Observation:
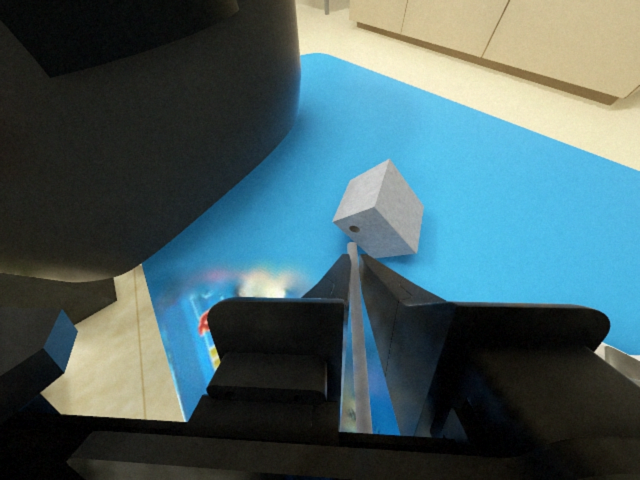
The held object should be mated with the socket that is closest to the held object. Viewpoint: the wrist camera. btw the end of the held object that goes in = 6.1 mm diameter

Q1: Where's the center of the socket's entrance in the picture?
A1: (354, 229)
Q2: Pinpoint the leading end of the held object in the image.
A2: (351, 244)
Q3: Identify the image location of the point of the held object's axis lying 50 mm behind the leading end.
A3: (357, 328)
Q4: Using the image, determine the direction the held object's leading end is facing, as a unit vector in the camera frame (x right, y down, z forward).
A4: [0.03, -0.82, 0.57]
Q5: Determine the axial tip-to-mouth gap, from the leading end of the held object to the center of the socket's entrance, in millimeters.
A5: 8.9 mm
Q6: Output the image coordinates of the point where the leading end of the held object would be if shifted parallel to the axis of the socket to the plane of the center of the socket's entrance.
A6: (355, 233)
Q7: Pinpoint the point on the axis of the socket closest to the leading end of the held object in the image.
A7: (350, 240)
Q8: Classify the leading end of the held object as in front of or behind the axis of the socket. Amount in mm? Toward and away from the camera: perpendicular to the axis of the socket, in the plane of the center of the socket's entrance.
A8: Behind, 3.9 mm
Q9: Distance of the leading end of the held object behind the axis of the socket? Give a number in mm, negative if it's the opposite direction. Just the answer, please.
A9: 3.9
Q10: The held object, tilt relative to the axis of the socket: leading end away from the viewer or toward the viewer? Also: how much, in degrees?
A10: Away, 5.3°
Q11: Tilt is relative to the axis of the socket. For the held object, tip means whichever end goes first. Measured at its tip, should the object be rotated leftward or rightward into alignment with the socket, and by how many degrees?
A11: Rightward, 18.9°
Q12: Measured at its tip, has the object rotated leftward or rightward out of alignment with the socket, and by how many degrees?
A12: Leftward, 18.9°
